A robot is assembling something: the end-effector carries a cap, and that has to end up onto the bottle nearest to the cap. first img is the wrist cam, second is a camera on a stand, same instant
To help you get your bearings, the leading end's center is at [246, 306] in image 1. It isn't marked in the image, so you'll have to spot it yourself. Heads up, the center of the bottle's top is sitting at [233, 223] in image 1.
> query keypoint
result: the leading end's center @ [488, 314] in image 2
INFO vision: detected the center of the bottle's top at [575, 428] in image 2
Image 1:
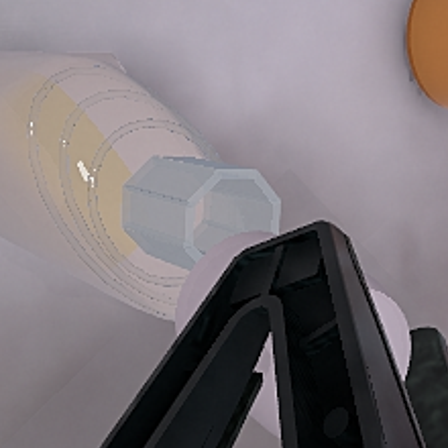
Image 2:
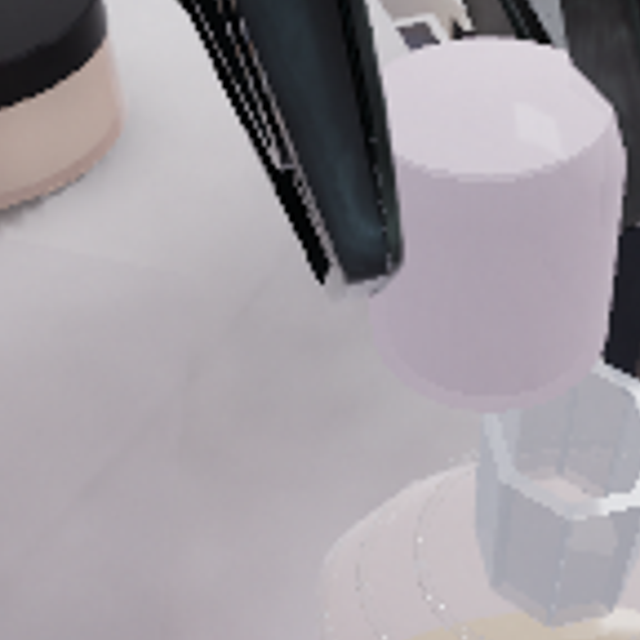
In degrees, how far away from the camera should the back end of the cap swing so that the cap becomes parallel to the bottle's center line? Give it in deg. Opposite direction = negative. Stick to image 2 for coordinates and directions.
-4.2
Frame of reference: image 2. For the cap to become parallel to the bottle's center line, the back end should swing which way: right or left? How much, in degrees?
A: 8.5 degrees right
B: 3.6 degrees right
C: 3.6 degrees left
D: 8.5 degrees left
B
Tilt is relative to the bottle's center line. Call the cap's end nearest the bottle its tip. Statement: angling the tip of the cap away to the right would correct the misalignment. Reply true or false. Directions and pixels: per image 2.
false
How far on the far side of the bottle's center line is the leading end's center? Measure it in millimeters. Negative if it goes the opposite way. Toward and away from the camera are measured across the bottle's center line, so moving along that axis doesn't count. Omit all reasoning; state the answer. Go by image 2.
5.3
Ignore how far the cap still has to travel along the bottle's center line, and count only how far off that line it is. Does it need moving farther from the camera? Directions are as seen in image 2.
No.
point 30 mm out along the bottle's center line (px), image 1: [372, 262]
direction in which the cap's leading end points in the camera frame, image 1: [-0.58, -0.20, 0.79]
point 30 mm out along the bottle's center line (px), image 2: [621, 175]
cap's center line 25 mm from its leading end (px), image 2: [485, 75]
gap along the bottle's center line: 7.1 mm
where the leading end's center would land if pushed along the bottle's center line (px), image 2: [484, 363]
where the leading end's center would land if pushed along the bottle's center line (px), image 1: [219, 295]
